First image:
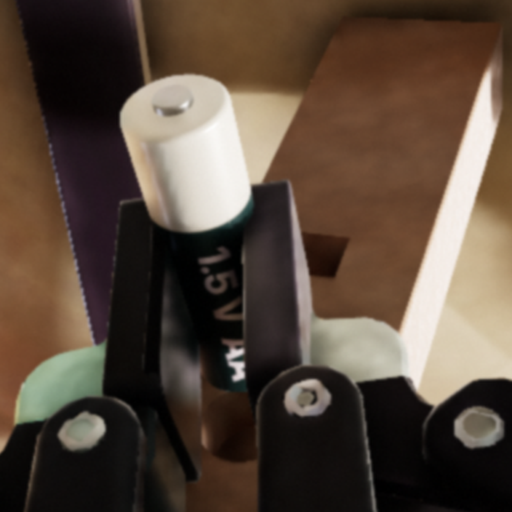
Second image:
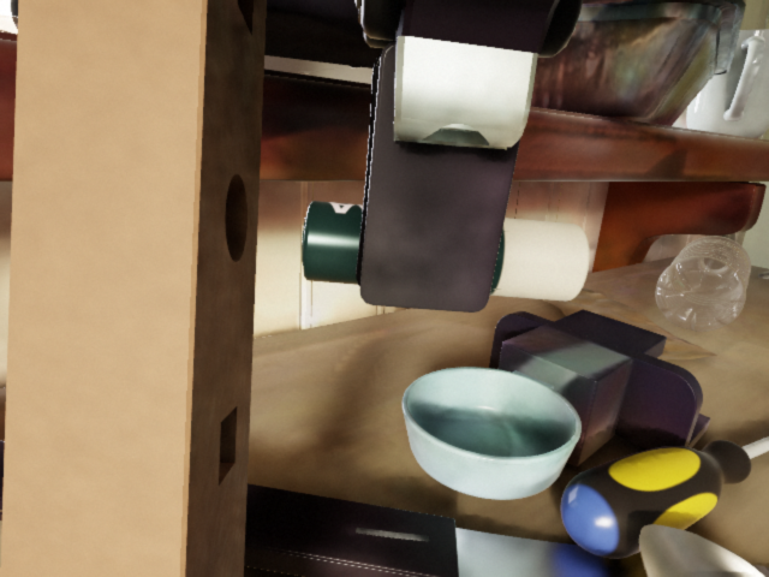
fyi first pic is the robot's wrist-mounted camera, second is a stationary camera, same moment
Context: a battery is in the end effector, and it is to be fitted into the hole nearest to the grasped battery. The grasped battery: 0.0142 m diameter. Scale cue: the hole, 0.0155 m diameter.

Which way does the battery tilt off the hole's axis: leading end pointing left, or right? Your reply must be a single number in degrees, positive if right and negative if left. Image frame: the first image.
-1
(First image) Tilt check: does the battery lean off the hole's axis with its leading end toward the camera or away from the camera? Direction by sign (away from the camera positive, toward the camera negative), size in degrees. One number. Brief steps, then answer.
Leading end at x=244, y=363
50 mm back along its center line: x=171, y=98
If it were straight, that would be at x=169, y=106
The difference has a component of 8.1 px away from the camera
At about 4.67 px/mm, that's 8.1 / 4.67 = 1.7 mm
Its back end leans asin(1.7 / 50) = 2° that way, so its leading end points toward the camera
So: -2
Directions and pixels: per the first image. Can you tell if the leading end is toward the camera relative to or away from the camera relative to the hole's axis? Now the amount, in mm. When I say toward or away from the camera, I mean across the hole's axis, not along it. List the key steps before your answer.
The first image: leading end at x=244, y=363, hole at x=244, y=423
The second image: leading end at x=304, y=240, hole at x=237, y=218
Let g be the gap along the axis, d the offset away from the first image's camera, and s the offset to the right in the first image
s ≈ 2.9 mm
In the first image it looks 9.2 mm out along the axis: 0.61 g + 0.79 d - 0.01 s = 9.2
In the second image it looks 11.5 mm out along the axis: 0.97 g + 0.11 d - 0.22 s = 11.5
Solving: g = 12.3 mm, d = 2.2 mm
So: 2.2 mm away
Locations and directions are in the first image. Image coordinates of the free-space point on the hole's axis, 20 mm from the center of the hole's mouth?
x=220, y=346
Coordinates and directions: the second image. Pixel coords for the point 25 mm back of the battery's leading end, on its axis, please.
x=443, y=252
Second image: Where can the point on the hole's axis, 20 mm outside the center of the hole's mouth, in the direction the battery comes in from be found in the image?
x=349, y=224
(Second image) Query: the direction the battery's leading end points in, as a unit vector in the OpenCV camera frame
[-0.99, -0.08, -0.06]
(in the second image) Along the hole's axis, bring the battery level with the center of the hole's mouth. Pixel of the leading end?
x=234, y=237
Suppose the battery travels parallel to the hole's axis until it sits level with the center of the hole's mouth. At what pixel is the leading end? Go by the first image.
x=257, y=408
